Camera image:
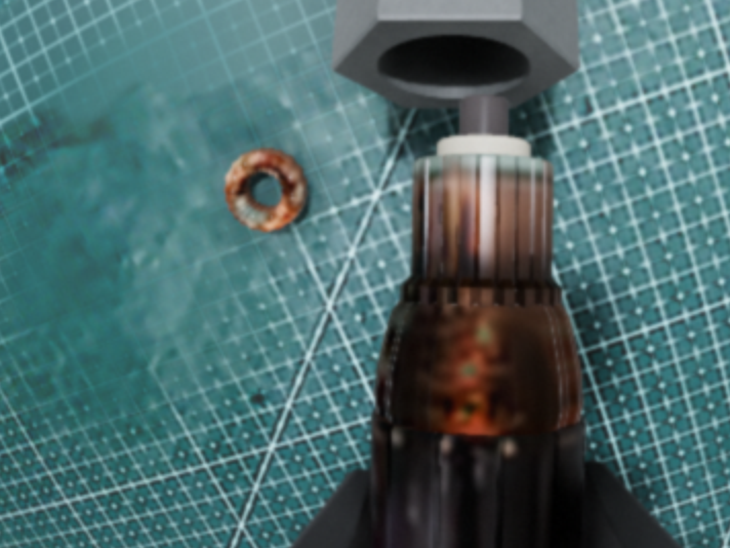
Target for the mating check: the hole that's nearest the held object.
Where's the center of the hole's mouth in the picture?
[454, 69]

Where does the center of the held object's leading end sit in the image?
[484, 99]

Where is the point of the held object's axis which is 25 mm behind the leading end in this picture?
[481, 280]

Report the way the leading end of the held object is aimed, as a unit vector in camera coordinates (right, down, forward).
[0.02, -1.00, 0.03]

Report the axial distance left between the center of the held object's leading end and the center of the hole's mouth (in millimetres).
2.5 mm

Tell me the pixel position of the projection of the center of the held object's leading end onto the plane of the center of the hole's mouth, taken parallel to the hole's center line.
[484, 82]

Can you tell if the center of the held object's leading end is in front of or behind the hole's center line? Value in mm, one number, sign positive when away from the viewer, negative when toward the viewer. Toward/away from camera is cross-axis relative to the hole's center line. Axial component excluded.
4.3

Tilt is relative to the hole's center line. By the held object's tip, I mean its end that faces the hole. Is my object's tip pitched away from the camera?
No.

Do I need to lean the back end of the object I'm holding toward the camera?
Yes.

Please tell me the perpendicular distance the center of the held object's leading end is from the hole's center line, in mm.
5.9 mm
